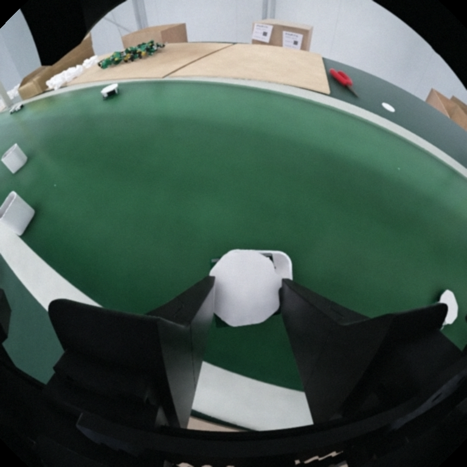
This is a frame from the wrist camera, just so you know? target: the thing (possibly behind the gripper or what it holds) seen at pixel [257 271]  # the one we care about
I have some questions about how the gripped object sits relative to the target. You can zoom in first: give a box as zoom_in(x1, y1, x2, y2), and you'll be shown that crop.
zoom_in(140, 200, 330, 390)
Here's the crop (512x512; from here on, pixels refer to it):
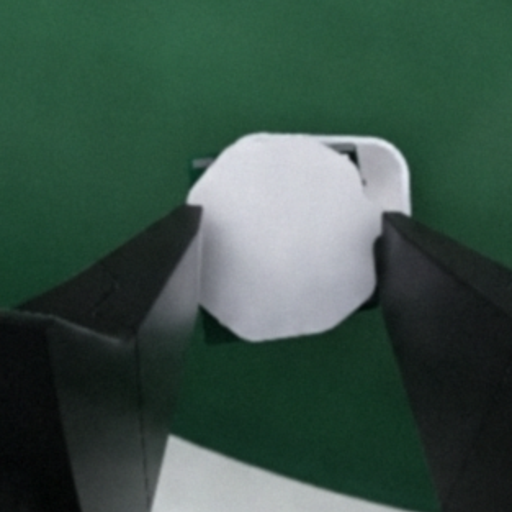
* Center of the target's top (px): x=316, y=191
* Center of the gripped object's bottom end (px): x=283, y=240
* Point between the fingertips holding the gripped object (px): x=279, y=233
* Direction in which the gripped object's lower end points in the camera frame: [-0.08, 0.36, 0.93]
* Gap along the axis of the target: 7.4 mm
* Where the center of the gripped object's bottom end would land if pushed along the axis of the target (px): x=281, y=247
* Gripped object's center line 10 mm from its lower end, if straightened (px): x=285, y=228
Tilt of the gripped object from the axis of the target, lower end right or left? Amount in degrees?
6° left
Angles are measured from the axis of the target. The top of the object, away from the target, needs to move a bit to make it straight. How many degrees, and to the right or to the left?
6° to the left
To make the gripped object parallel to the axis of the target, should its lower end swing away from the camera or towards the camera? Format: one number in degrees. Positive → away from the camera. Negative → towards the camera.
-5
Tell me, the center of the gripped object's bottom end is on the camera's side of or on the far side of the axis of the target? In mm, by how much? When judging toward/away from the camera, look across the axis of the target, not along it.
14.2 mm to the camera's side
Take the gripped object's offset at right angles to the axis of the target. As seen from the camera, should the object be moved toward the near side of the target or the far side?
far
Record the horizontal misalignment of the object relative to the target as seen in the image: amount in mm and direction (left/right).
4.0 mm left
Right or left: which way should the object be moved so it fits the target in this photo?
right
